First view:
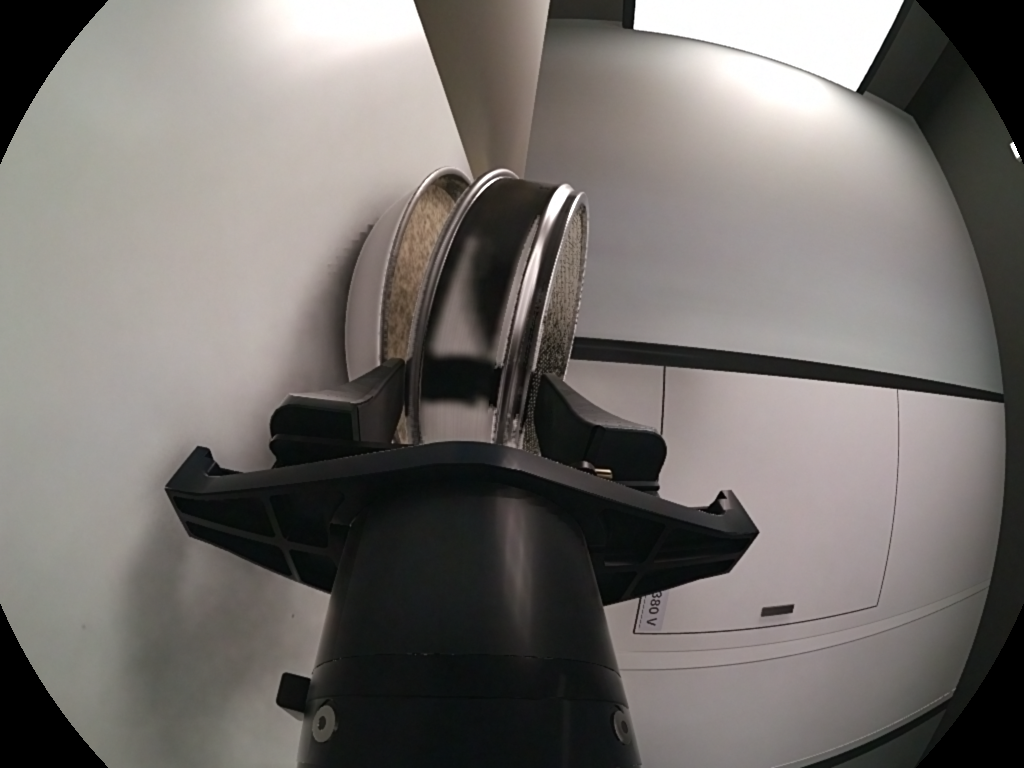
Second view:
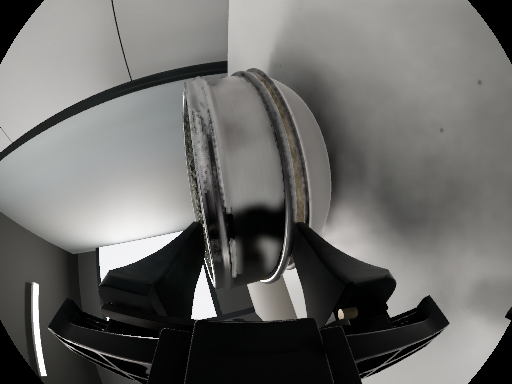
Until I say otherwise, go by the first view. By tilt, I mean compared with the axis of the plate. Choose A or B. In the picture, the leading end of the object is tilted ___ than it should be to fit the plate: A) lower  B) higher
B
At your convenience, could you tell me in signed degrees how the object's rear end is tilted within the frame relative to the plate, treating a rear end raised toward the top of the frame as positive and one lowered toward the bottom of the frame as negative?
-7°
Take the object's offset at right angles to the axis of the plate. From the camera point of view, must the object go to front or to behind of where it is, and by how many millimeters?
To behind, 11.2 mm
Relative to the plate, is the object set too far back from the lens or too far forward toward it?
Too far forward toward the lens, 11.2 mm.
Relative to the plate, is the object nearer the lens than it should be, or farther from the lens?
Nearer
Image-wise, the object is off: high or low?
Low
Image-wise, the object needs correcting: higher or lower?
Higher
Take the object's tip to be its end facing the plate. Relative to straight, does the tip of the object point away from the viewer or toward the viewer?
away
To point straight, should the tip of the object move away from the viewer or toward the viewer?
toward
